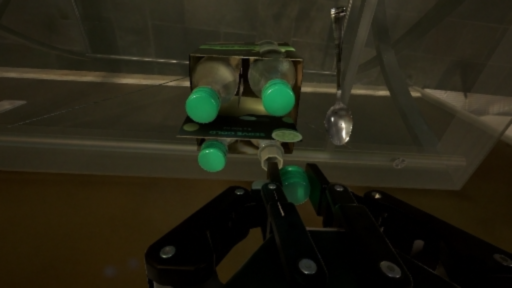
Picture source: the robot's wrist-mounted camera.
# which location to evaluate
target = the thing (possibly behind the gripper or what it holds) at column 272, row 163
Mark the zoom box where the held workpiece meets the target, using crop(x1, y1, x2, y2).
crop(230, 120, 330, 220)
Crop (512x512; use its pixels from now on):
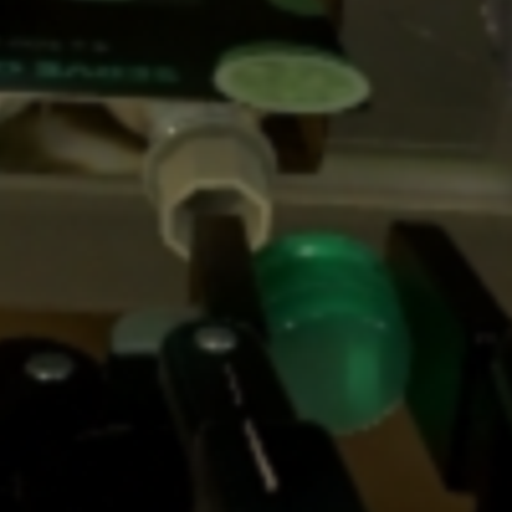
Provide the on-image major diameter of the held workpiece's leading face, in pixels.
169 px
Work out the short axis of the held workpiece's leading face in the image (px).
124 px
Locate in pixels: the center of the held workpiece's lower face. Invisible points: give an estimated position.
(308, 296)
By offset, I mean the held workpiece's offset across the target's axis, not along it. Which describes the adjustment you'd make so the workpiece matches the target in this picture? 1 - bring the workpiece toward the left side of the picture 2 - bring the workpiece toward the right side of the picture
1
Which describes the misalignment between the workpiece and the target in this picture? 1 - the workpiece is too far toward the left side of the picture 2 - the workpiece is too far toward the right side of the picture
2
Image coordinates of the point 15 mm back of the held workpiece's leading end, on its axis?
(323, 369)
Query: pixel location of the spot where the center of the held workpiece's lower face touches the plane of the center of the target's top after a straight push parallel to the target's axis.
(281, 173)
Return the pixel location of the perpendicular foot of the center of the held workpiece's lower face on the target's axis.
(231, 350)
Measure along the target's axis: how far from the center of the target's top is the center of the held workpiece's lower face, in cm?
3.23 cm
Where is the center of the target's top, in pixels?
(215, 223)
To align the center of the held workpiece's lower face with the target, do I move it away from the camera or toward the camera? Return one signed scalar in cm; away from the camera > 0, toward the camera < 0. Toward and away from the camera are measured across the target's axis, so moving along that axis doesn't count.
0.86
